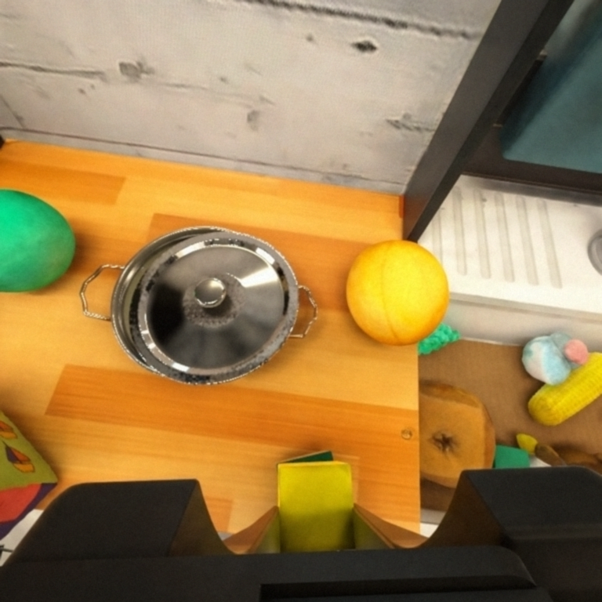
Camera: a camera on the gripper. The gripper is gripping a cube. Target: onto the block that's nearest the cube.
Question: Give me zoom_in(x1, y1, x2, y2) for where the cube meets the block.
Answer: zoom_in(220, 410, 390, 580)
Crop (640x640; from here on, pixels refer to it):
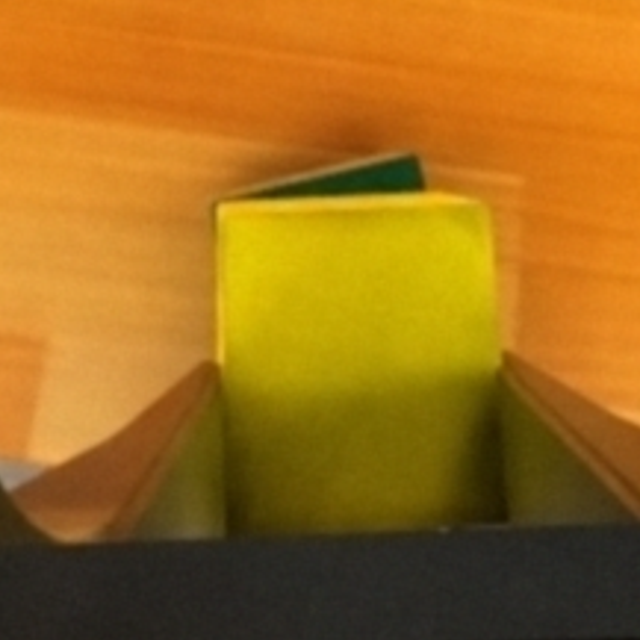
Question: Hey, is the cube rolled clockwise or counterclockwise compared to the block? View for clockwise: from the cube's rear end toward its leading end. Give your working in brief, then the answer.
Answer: Across its leading end, its midline runs from (218, 334) to (452, 320)
Matched to the block, that would run from (220, 355) to (449, 299)
So it's rolled about 9° clockwise
Final answer: clockwise
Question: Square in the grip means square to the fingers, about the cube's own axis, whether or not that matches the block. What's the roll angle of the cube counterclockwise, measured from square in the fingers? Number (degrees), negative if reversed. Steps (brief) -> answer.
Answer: Across its leading end, its midline runs from (218, 334) to (452, 320)
Square in the fingers, that would run from (218, 333) to (452, 321)
So it's rolled about 0°
Final answer: 0
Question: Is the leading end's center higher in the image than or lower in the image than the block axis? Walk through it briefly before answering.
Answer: Leading end at (336, 327), block at (339, 296)
Gap along the axis ≈ 5.8 mm
Pushed straight on, it lands at (332, 321)
Its miss has a component of 25.1 px down in the image
Scale that way ≈ 8.78 px/mm
Offset = 25.1 / 8.78 = 2.9 mm
Final answer: lower
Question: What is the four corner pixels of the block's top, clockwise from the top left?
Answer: (209, 199), (421, 151), (474, 397), (249, 454)
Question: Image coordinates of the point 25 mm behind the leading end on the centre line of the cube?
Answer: (360, 360)
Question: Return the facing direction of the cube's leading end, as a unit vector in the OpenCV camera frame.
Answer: [-0.08, 0.39, 0.92]
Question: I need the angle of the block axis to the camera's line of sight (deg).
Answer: 8°
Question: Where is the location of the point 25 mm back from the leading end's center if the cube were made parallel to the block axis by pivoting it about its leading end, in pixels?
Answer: (357, 358)
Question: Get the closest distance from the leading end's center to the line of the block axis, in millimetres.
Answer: 3.0 mm
